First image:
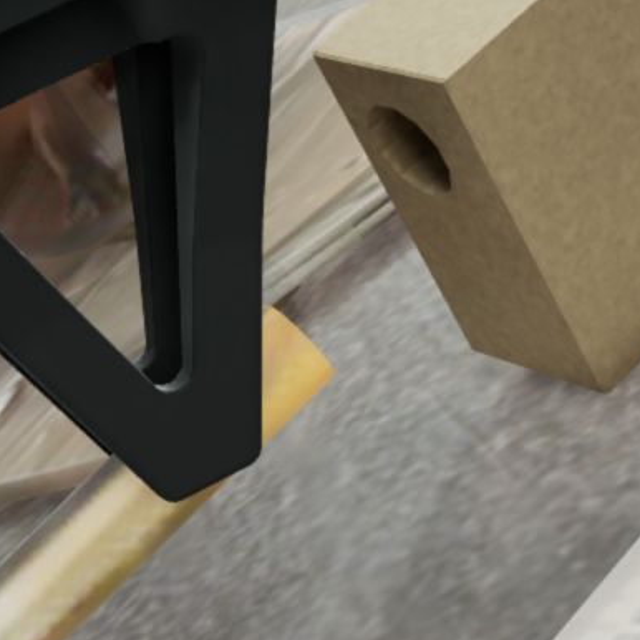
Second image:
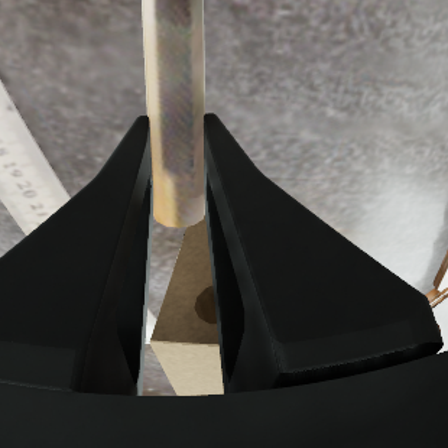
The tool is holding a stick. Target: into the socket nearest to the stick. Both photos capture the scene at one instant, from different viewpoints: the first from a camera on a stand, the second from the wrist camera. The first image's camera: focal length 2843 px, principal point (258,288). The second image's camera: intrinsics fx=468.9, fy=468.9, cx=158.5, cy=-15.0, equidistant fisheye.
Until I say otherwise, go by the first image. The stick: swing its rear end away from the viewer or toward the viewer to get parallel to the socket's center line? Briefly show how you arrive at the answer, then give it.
If it were straight, the stick would be seen about 70° from end-on
It's seen about 82° from end-on
Its rear end leans 82 - 70 = 12° away from the viewer, so its leading end points toward the viewer
Final answer: Toward

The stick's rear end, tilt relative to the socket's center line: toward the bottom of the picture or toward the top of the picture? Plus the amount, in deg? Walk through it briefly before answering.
Leading end at (299,339)
50 mm back along its center line: (36,597)
If it were straight, that would be at (33,580)
The difference has a component of 16.6 px toward the bottom of the picture
At about 7.54 px/mm, that's 16.6 / 7.54 = 2.2 mm
Its rear end leans asin(2.2 / 50) = 3° that way, so its leading end points toward the top of the picture
Final answer: 3° down

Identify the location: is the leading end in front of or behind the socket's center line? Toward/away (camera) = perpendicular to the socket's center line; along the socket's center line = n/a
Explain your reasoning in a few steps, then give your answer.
The first image: leading end at (299,339), socket at (408,150)
The second image: leading end at (179,212), socket at (222,302)
Let g be the gap along the axis, d the offset away from the first image's camera, and s the offset downward in the first image
s ≈ 9.4 mm
In the first image it looks 28.2 mm out along the axis: 0.91 g + 0.41 d - 0.01 s = 28.2
In the second image it looks -4.7 mm across the axis (right is positive): 0.98 d - 0.19 s = -4.7
Solving: g = 32.4 mm, d = -3.0 mm
Final answer: In front

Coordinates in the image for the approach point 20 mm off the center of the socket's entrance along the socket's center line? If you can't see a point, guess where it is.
(310,238)

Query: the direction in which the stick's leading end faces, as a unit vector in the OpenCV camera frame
[0.71, -0.69, 0.14]

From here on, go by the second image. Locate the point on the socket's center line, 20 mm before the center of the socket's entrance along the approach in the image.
(211,260)

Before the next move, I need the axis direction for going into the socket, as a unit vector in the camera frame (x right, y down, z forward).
[0.23, 0.95, 0.22]

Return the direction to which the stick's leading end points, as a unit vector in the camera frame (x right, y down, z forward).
[0.05, 0.99, 0.13]

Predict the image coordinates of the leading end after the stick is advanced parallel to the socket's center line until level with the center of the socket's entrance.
(201,286)

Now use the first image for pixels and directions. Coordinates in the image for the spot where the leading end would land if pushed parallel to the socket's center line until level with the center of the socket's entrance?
(459,194)

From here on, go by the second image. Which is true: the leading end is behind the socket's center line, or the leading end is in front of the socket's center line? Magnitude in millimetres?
8.8 mm behind

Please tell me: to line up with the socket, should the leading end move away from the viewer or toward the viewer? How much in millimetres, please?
8.8 mm toward
